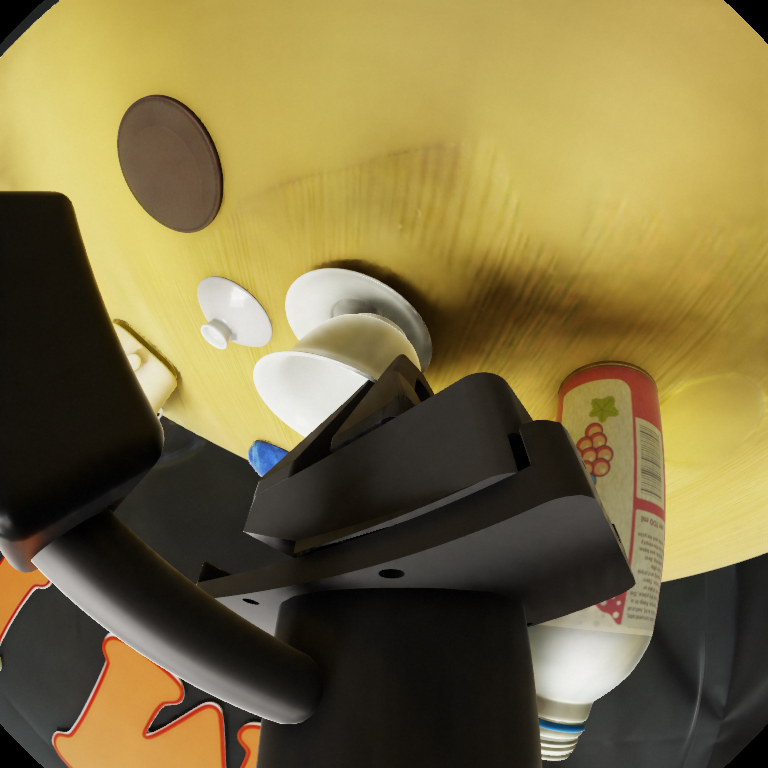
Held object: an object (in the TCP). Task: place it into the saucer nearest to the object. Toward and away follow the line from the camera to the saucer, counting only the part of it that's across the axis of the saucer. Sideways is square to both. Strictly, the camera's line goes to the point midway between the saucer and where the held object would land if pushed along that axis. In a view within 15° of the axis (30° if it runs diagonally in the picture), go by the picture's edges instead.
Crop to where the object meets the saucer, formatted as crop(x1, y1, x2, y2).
crop(140, 160, 540, 560)
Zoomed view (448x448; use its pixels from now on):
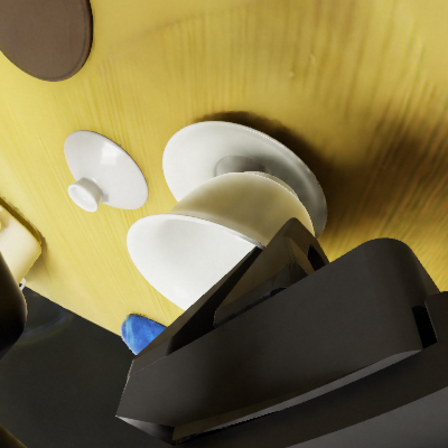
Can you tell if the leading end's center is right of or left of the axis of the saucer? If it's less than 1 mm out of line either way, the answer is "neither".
Right
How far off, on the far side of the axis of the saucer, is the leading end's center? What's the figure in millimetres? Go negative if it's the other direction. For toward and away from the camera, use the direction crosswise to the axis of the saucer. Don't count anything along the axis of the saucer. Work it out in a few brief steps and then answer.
Leading end at [264, 199], saucer at [239, 196]
Gap along the axis ≈ 5.8 mm
Pushed straight in, it lands at [269, 191]
Its miss has a component of 18.6 px towards the camera
Scale that way ≈ 1.25 px/mm
Offset = 18.6 / 1.25 = 14.9 mm
=> -14.9
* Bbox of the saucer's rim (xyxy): [167, 129, 319, 249]
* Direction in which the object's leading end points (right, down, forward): [0.34, -0.77, 0.54]
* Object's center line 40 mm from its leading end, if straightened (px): [230, 265]
